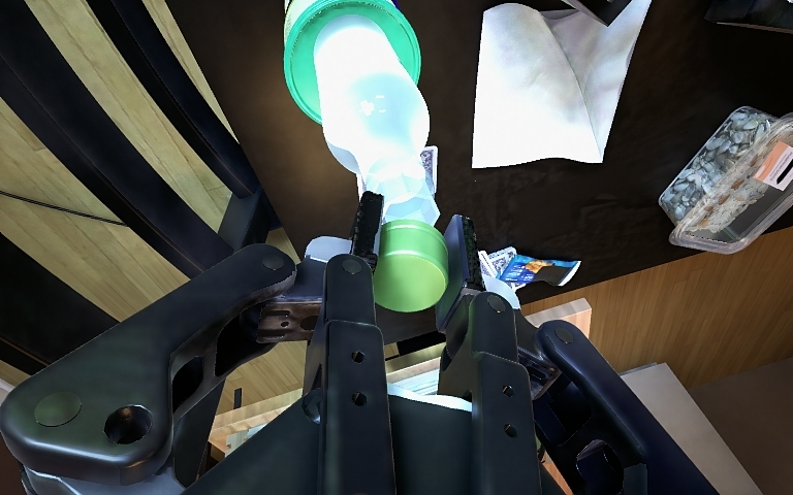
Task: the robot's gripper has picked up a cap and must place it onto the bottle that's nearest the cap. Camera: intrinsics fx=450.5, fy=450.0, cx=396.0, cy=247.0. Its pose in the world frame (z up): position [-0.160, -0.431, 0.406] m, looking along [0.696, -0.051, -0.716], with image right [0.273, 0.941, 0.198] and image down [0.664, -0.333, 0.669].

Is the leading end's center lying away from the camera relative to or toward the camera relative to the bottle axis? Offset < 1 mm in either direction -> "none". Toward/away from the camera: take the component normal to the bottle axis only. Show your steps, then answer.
Leading end at (407, 251), bottle at (409, 217)
Gap along the axis ≈ 11.2 mm
Pushed straight on, it lands at (400, 229)
Its miss has a component of 8.6 px away from the camera
Scale that way ≈ 2.12 px/mm
Offset = 8.6 / 2.12 = 4.1 mm
Final answer: Away
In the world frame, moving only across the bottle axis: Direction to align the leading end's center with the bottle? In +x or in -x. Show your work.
Move right ≈ 4.3 mm, along [0.03, 1.00, 0.00]
Move away from the camera ≈ -4.1 mm, along [1.00, -0.03, 0.00]
x: 4.3 × 0.03 + -4.1 × 1.0 = -4.0 mm
Final answer: -x
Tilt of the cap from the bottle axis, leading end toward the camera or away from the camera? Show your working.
Leading end at (407, 251)
10 mm back along its center line: (405, 271)
If it were straight, that would be at (413, 272)
The difference has a component of 2.2 px toward the camera
At about 2.1 px/mm, that's 2.2 / 2.1 = 1.0 mm
Its rear end leans asin(1.0 / 10) = 6° that way, so its leading end points away from the camera
Final answer: Away
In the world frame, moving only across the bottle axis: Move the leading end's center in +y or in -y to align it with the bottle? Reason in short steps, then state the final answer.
Move right ≈ 4.3 mm, along [0.03, 1.00, 0.00]
Move away from the camera ≈ -4.1 mm, along [1.00, -0.03, 0.00]
y: 4.3 × 1.0 + -4.1 × -0.03 = 4.4 mm
Final answer: +y
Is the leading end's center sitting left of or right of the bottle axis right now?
Left
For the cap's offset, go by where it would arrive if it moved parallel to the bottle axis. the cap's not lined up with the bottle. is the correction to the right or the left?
to the right
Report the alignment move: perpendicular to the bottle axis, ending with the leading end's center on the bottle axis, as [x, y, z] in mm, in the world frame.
[-3.9, 4.4, 0.0]
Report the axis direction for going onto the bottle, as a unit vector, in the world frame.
[0.00, 0.00, -1.00]
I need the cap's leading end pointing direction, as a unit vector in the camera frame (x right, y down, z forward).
[0.06, -0.65, 0.76]
